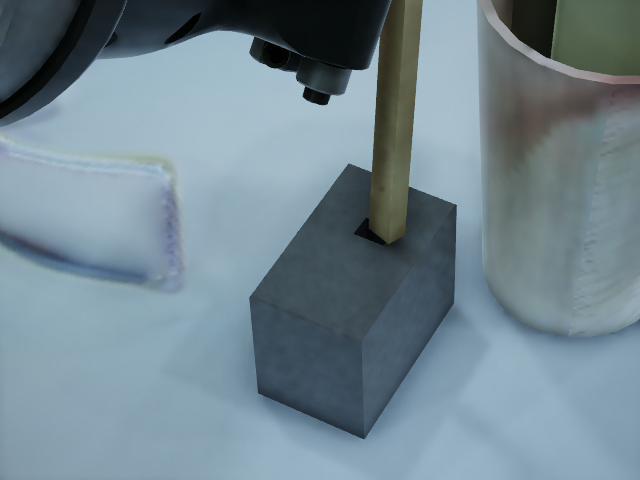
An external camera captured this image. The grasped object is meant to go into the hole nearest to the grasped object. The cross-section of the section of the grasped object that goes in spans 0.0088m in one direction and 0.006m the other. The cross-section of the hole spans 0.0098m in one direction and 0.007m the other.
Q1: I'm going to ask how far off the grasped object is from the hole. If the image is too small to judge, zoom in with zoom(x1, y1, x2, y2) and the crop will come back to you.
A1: zoom(320, 150, 450, 280)
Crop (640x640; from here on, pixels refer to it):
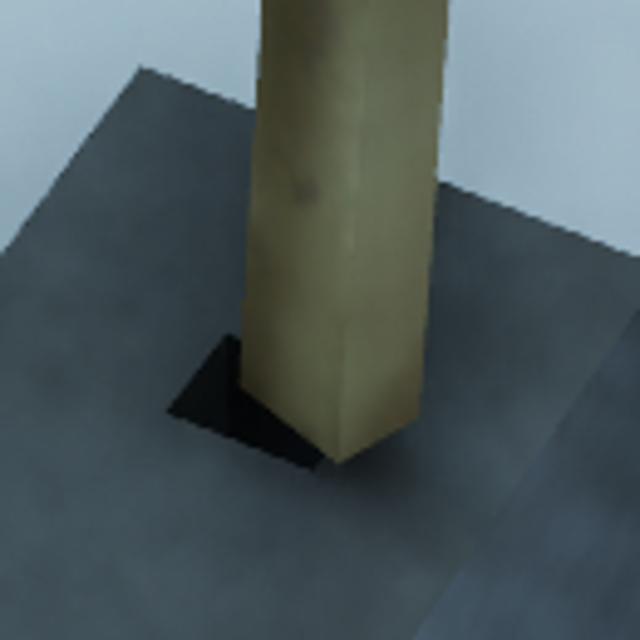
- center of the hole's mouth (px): [269, 401]
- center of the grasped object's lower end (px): [328, 403]
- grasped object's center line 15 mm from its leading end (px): [340, 214]
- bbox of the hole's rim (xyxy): [164, 331, 373, 473]
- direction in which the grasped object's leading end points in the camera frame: [-0.02, 0.70, 0.71]
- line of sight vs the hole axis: 41°
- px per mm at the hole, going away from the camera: 13.1
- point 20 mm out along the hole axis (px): [264, 167]
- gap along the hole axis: 2.1 mm
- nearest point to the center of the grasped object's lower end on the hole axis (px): [268, 377]
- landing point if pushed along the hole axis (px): [328, 427]
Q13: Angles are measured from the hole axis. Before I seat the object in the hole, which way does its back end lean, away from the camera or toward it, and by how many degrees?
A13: Away from the camera, by 4 degrees.
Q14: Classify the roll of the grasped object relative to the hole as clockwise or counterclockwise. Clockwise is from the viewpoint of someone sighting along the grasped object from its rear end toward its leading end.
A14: clockwise
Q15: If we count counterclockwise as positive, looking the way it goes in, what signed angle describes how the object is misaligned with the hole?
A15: -20°
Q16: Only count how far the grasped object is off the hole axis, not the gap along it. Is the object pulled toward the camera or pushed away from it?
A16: pulled
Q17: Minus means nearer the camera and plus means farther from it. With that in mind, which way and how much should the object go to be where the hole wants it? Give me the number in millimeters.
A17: +2.0 mm
